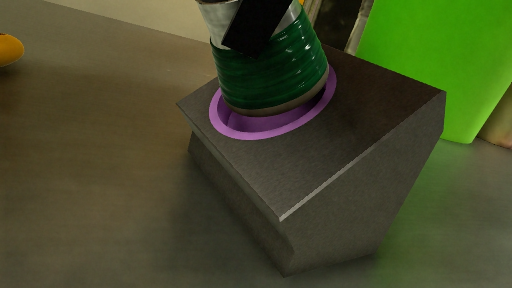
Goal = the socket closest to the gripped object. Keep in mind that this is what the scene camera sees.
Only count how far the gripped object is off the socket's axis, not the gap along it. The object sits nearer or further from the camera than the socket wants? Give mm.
Further, 4 mm.
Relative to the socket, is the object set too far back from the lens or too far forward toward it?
Too far back from the lens, 4 mm.
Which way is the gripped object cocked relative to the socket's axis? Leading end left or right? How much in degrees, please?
left, 1°
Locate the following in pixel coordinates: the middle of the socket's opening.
(269, 91)
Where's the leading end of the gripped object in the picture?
(274, 80)
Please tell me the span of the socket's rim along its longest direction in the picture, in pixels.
115 px
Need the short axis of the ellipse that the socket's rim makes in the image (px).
65 px
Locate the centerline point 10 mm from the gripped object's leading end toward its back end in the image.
(269, 64)
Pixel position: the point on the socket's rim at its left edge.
(217, 111)
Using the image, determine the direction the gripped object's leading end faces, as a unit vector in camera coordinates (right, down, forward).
[0.30, 0.68, 0.67]
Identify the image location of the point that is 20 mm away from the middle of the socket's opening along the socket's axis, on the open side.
(257, 59)
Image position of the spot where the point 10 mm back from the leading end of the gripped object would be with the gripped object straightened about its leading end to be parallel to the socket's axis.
(268, 64)
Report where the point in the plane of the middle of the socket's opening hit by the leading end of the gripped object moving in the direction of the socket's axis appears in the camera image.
(275, 84)
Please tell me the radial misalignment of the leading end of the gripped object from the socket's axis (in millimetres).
6 mm
